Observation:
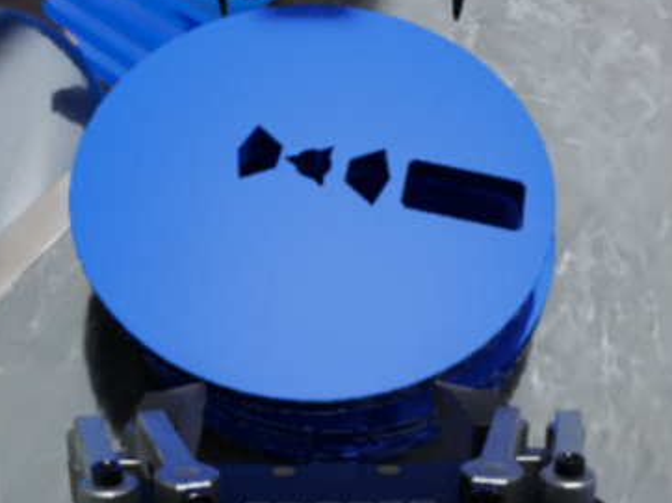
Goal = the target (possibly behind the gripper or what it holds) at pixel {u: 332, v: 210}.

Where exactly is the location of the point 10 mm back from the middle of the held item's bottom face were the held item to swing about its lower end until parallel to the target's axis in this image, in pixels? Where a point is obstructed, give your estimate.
(312, 165)

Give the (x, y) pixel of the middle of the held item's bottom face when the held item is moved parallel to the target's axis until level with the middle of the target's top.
(312, 209)

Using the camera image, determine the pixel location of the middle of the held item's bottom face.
(312, 182)

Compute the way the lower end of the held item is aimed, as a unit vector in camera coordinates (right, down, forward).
[0.03, 0.53, 0.85]

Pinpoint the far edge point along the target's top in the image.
(335, 53)

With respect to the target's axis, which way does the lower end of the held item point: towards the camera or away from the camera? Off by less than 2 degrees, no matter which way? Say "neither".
neither

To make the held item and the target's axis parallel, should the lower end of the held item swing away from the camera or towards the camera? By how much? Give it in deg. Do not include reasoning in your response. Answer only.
towards, 1 degree

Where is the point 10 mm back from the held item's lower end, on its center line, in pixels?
(312, 166)

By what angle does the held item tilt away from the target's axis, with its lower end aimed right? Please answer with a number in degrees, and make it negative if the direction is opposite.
0

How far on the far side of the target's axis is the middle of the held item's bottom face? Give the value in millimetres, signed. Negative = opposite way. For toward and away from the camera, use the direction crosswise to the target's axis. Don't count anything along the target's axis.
0.3

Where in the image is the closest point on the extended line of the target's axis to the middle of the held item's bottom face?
(334, 183)
